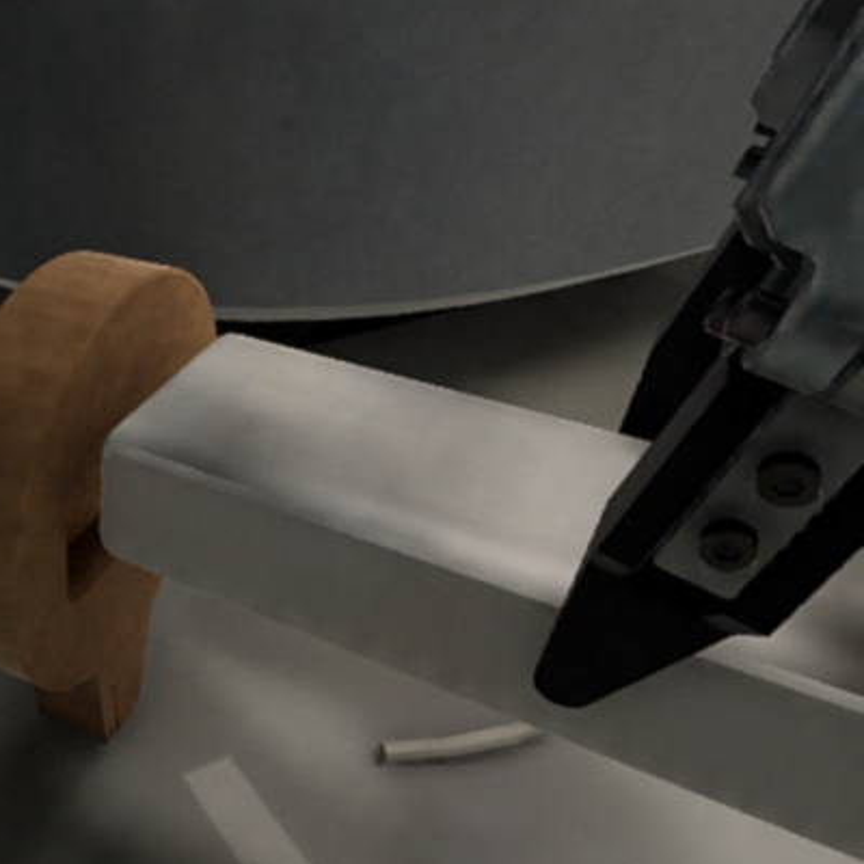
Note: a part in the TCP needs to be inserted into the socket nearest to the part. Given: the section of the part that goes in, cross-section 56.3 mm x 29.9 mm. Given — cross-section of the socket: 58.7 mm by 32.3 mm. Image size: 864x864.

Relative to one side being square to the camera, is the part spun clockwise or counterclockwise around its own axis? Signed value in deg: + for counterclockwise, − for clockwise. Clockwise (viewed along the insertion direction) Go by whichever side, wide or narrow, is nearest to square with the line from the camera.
34
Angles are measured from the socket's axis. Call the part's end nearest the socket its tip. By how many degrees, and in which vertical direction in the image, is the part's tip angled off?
2° up
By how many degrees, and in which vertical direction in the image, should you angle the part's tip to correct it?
2° down
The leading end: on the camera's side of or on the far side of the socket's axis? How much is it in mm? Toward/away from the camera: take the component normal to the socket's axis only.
camera's side, 12.9 mm
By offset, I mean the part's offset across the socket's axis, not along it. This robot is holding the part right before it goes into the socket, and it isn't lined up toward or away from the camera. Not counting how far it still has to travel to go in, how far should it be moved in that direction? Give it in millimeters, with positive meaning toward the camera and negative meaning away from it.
-12.9 mm
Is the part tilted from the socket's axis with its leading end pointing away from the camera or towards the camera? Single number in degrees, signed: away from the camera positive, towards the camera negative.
0
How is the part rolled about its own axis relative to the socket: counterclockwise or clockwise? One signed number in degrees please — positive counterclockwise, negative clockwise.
-1
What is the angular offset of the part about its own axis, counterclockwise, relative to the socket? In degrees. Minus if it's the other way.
-1
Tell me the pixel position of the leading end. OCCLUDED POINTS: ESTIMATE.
x=159, y=433
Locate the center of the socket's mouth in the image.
x=132, y=485
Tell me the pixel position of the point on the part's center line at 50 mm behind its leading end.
x=397, y=510
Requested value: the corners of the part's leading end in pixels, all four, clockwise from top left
x=97, y=435, x=218, y=329, x=207, y=431, x=93, y=548
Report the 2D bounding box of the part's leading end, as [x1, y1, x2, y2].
[93, 329, 218, 548]
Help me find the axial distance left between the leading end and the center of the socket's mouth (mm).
7.5 mm
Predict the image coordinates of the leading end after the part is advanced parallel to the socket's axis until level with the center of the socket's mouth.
x=128, y=424
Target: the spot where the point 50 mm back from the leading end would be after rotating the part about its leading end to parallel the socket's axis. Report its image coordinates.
x=400, y=503
